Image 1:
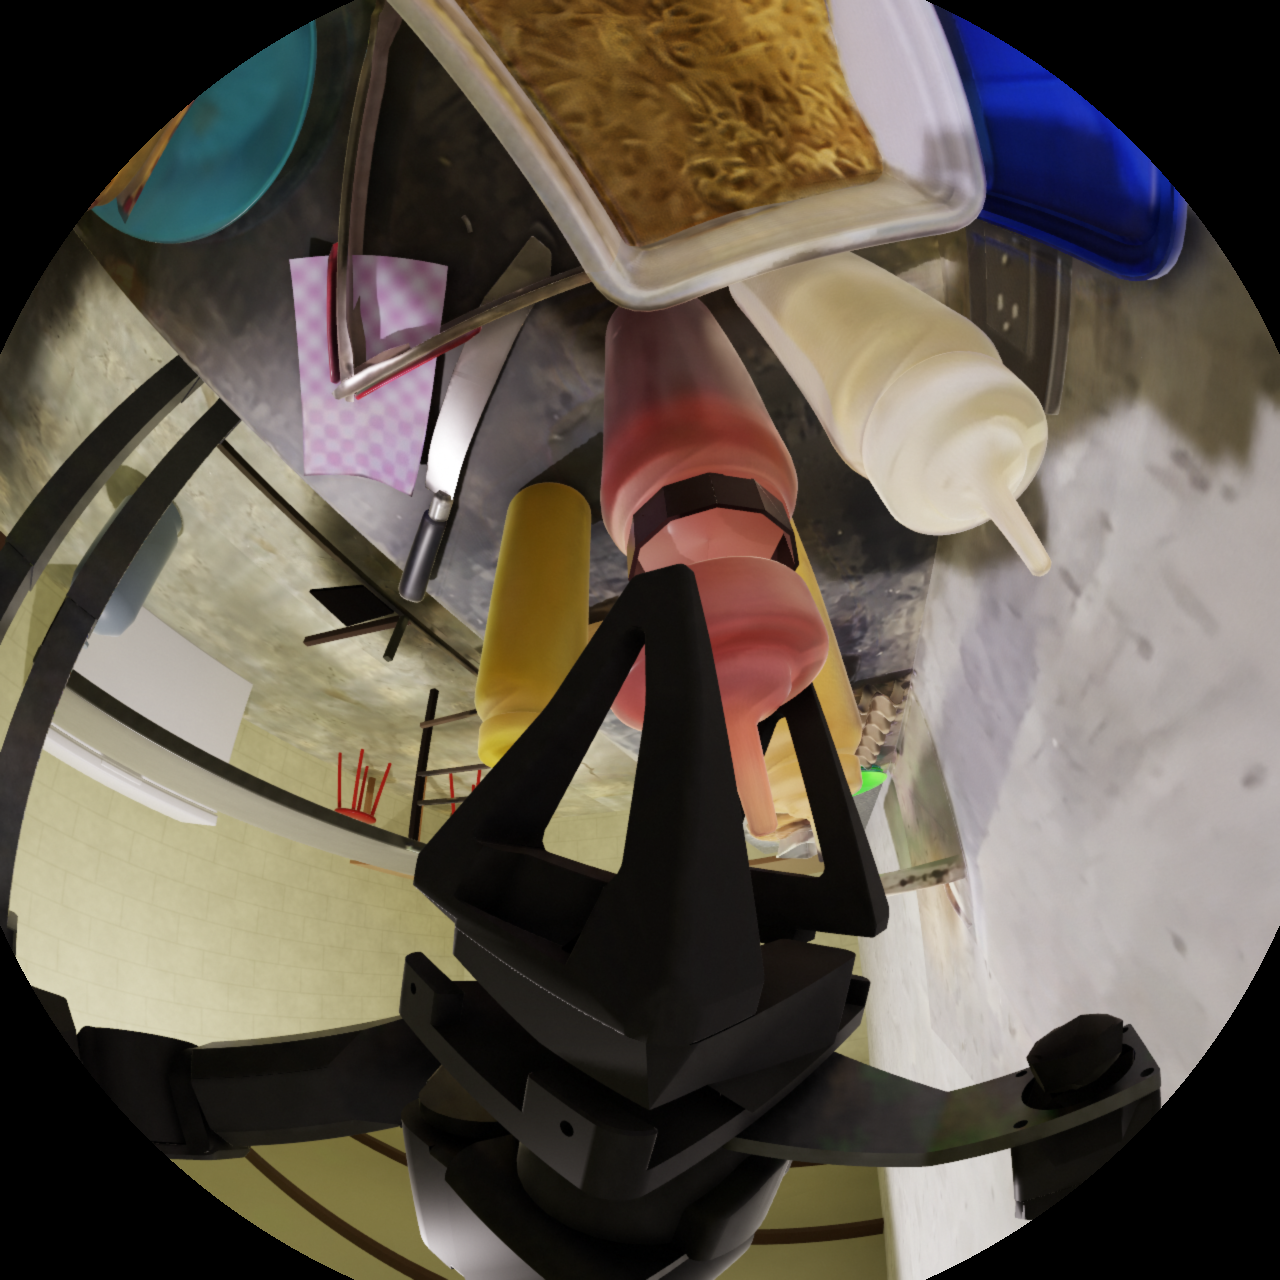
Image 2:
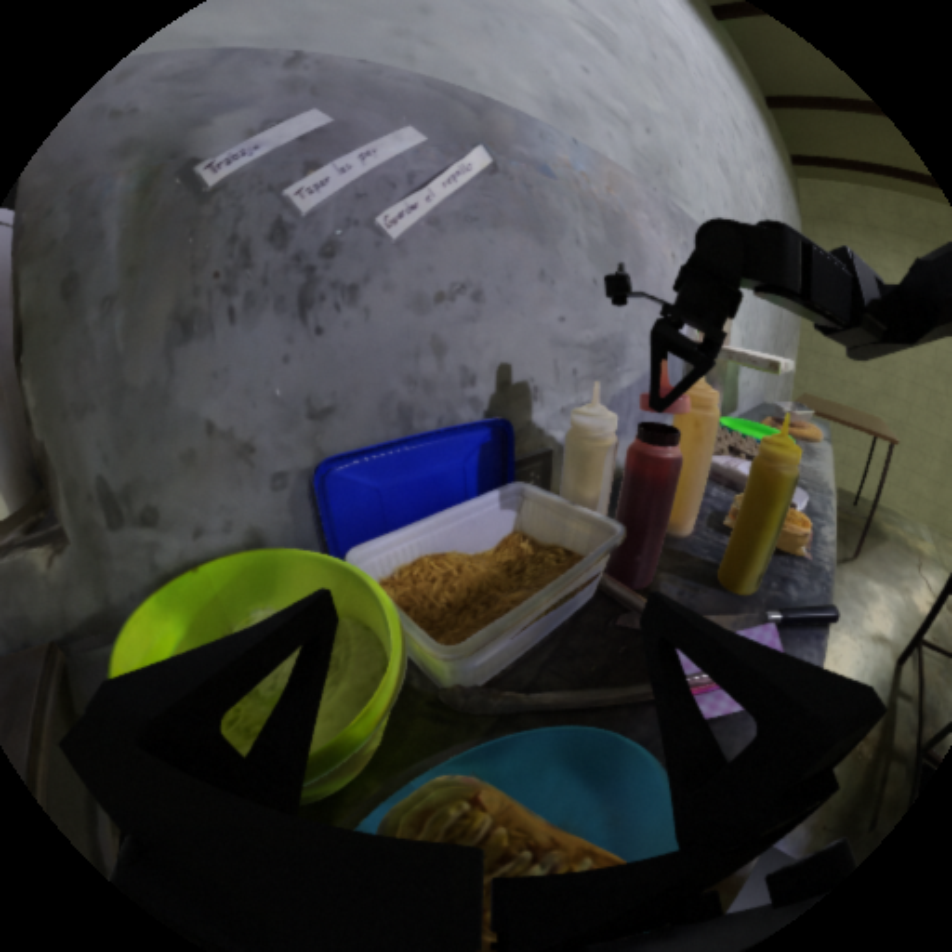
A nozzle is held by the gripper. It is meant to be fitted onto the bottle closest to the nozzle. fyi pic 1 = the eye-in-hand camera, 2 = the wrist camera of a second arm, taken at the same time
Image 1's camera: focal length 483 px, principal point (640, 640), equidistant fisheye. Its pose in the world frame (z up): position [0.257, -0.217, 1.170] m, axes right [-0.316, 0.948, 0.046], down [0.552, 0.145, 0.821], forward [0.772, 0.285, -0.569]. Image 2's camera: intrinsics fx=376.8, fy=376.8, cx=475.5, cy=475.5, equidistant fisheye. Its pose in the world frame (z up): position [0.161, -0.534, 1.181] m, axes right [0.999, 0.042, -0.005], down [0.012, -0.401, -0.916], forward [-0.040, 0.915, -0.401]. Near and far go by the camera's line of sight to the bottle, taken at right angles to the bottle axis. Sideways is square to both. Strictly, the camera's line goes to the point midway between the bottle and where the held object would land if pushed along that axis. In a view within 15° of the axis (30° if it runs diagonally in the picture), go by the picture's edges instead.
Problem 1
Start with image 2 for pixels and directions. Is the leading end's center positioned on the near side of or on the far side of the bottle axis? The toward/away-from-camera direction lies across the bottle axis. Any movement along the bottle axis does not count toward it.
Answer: near side

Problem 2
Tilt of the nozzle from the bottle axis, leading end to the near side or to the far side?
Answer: near side

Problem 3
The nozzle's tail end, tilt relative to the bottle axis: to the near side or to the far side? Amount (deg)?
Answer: 3° to the far side

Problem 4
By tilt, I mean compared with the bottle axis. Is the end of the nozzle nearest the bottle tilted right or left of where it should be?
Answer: right

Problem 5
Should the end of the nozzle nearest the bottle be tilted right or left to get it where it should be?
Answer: left

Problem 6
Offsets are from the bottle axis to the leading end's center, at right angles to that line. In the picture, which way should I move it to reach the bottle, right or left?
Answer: left

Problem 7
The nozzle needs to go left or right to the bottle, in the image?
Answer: Left
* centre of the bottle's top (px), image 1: (716, 571)
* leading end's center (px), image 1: (705, 631)
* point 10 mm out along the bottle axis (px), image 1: (721, 597)
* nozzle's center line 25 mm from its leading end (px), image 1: (730, 715)
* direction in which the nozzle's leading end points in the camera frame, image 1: [-0.15, -0.78, 0.60]
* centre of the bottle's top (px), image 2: (659, 427)
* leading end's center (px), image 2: (664, 410)
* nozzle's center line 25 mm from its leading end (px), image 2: (665, 386)
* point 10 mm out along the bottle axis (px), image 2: (660, 419)
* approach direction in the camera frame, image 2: [0.00, 0.92, 0.40]
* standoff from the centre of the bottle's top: 21.4 mm
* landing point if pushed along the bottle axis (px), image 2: (662, 429)
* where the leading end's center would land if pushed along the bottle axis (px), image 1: (696, 570)

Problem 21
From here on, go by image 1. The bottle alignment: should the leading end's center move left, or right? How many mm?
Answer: 5.6 mm right
